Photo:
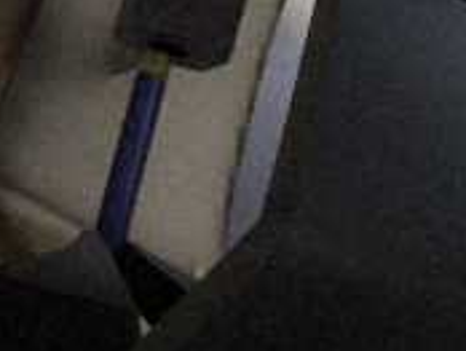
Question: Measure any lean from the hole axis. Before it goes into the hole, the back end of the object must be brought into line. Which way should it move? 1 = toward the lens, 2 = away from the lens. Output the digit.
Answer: 2
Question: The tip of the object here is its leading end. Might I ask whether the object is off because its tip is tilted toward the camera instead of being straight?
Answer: No
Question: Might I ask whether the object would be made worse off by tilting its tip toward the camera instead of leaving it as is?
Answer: No
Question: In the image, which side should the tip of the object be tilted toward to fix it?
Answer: Right
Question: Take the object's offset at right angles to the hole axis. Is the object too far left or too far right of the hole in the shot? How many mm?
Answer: Left, 2.2 mm
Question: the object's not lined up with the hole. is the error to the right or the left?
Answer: to the left
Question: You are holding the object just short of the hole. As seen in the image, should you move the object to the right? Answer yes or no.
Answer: Yes
